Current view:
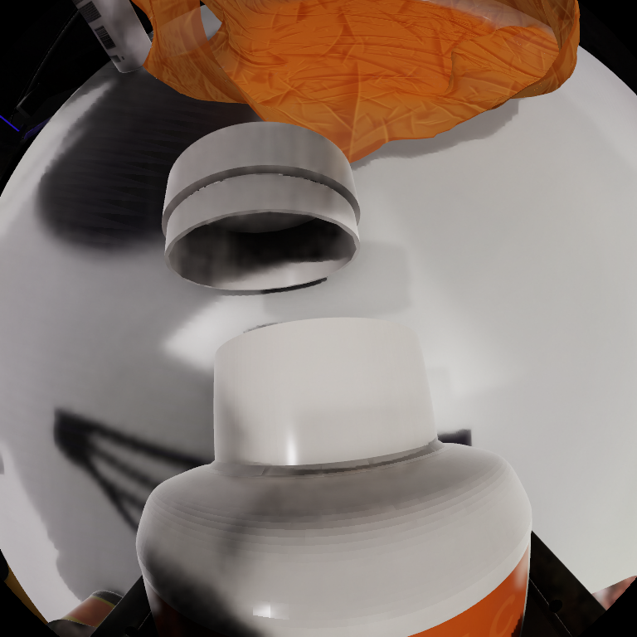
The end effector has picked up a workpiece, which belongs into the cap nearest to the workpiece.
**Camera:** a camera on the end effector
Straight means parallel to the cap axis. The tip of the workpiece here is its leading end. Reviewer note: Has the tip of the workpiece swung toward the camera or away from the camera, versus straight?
The tip has swung 15° away from the camera.
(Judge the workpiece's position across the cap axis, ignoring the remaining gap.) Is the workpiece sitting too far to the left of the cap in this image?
No
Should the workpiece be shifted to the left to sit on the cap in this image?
Yes
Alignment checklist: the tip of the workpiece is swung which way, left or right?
right
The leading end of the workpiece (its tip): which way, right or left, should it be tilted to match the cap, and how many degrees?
Left, 3°
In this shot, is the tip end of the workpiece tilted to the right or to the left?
It's tilted to the right.
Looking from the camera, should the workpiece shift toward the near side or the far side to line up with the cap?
Far side
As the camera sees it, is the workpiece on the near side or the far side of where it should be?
the near side
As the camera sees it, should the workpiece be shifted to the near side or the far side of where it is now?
the far side
